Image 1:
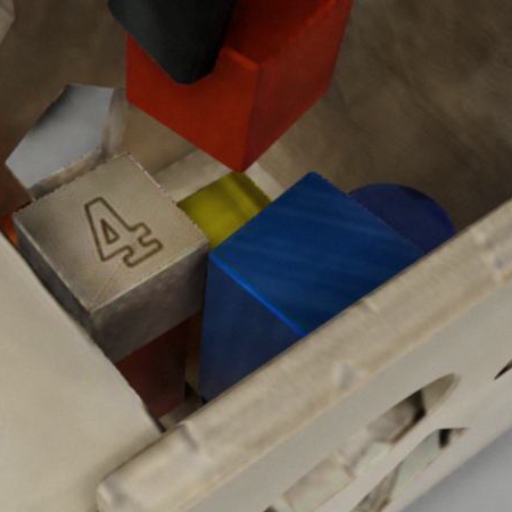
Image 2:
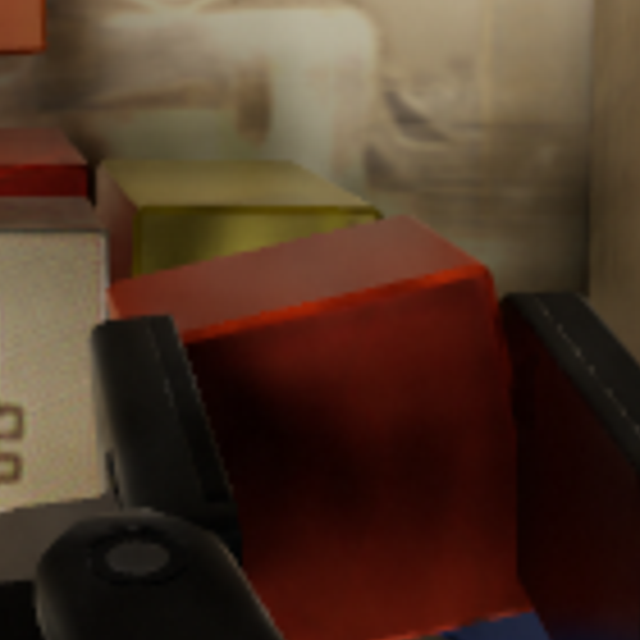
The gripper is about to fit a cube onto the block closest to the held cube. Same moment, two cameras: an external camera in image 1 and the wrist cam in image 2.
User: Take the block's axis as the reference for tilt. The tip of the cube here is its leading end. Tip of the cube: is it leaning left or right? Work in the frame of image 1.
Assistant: Left.
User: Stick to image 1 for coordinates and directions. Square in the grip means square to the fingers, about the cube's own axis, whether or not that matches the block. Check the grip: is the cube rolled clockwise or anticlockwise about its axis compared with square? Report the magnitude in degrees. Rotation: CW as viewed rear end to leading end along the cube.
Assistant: Anticlockwise, 10°
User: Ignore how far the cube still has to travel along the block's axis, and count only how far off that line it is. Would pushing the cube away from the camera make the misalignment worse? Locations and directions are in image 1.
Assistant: No
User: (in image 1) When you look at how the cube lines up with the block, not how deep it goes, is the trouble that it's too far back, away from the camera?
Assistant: No
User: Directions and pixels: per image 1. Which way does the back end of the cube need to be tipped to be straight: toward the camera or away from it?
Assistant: The back end needs to be tipped away from the camera.
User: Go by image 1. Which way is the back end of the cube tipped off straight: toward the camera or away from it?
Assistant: The back end is tipped toward the camera.
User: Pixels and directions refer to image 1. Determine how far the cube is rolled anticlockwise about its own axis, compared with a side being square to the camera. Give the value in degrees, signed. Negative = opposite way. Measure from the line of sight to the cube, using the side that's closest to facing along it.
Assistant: -32
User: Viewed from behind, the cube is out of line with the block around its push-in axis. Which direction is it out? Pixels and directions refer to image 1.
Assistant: Counterclockwise
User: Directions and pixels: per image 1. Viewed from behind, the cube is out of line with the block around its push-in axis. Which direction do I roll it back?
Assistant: Clockwise
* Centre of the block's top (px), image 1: (229, 228)
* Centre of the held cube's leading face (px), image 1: (227, 95)
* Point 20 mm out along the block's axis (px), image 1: (236, 173)
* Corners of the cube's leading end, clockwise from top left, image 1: (123, 101), (215, 20), (331, 89), (240, 178)
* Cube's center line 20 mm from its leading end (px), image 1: (238, 14)
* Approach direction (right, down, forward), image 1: [0.05, 0.50, 0.87]
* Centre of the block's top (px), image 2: (256, 330)
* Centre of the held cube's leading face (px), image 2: (290, 397)
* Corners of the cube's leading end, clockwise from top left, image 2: (101, 283), (413, 209), (474, 509), (170, 579)
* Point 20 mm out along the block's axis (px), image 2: (285, 364)
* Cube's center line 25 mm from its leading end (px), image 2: (341, 473)
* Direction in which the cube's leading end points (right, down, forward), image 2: [-0.01, -0.16, 0.99]
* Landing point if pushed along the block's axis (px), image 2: (225, 316)
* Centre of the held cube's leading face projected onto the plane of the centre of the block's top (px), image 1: (213, 230)
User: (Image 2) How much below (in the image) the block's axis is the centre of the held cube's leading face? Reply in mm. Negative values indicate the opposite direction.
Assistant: -2
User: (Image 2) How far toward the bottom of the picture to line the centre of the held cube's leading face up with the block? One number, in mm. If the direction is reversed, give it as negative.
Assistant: 2
